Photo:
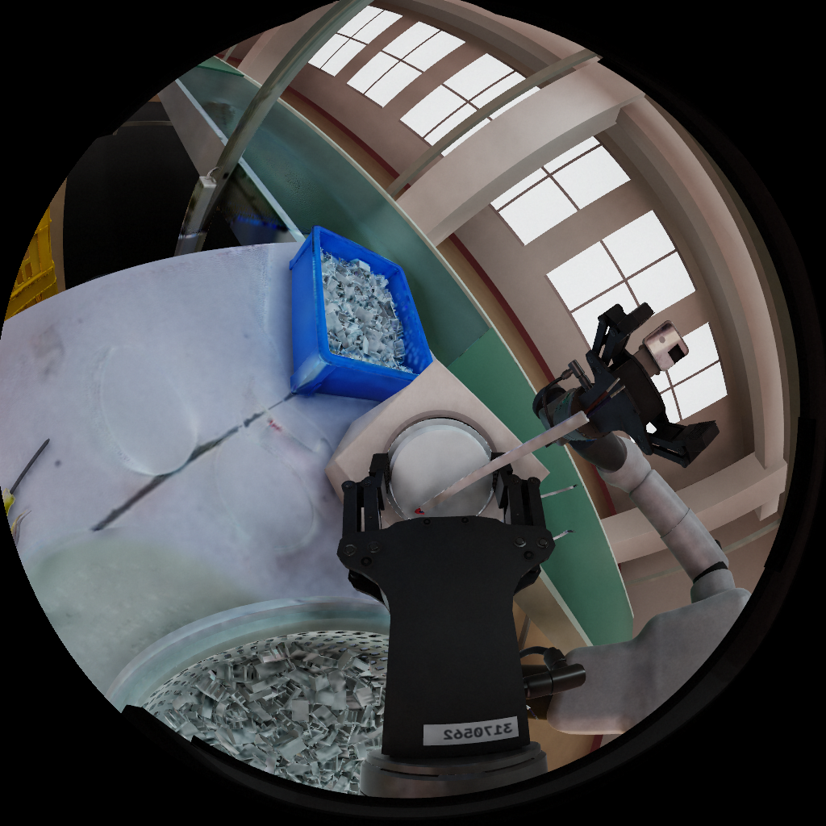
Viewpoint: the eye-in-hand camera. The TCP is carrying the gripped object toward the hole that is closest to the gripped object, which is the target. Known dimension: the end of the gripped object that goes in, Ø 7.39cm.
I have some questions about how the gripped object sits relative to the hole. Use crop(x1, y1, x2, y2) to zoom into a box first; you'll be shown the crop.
crop(330, 330, 570, 570)
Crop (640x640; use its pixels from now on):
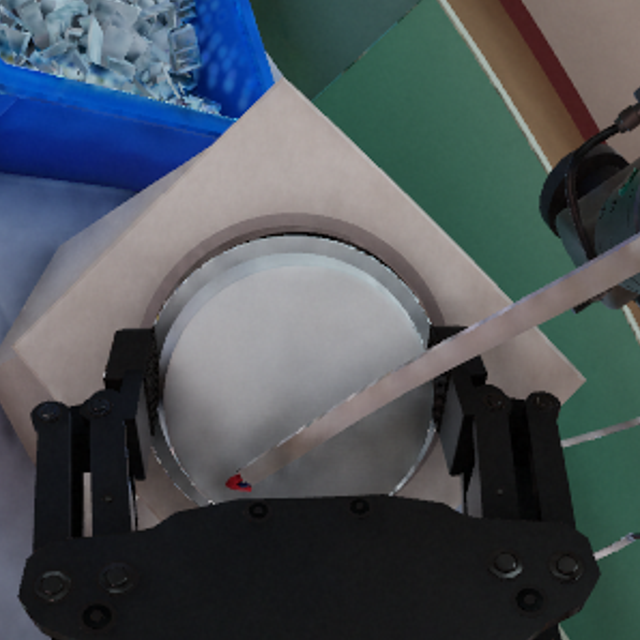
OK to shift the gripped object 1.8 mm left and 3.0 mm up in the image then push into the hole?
Not yet. Tilt the gripped object's rear end 11° left and 4° up in the image, pivoting on its leading end. Then make that move, and guide it straight in.
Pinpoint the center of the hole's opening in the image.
[289, 374]
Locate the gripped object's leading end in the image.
[293, 388]
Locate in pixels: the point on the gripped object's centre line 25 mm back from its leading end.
[302, 405]
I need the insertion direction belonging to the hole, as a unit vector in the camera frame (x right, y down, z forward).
[0.20, 0.14, 0.97]
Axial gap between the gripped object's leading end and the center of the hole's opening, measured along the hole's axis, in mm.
Can't tell exactly when looking along the axis: roughly 0 to 13 mm. A look from the side would help.
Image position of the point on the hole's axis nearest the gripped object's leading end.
[285, 376]
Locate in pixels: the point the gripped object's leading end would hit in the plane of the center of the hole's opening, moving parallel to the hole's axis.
[296, 386]
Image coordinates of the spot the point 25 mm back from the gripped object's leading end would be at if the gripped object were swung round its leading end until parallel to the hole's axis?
[280, 397]
